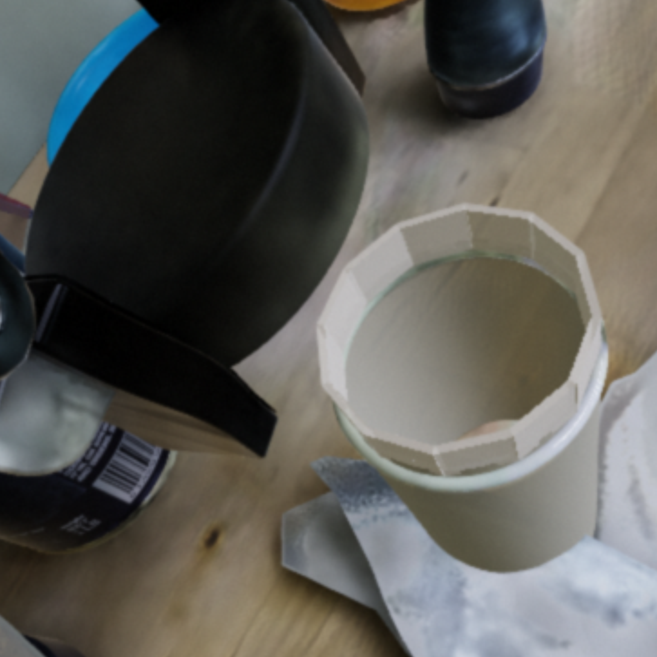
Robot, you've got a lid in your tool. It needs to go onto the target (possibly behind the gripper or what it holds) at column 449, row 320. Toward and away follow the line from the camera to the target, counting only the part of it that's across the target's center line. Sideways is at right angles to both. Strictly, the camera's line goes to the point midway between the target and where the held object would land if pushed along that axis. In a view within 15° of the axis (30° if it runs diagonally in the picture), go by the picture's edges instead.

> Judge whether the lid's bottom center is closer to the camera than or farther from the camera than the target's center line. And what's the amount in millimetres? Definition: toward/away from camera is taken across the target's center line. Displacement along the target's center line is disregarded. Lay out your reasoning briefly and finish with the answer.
Bottom at (221, 221), target at (449, 320)
Gap along the axis ≈ 20.6 mm
Pushed straight on, it lands at (282, 306)
Its miss has a component of 94.0 px farther from the camera
Scale that way ≈ 4.91 px/mm
Offset = 94.0 / 4.91 = 19.1 mm
Answer: Farther, 19.1 mm
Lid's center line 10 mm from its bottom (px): (165, 175)
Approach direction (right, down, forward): [0.26, 0.33, 0.91]
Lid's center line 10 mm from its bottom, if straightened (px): (182, 167)
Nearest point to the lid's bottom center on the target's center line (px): (419, 229)
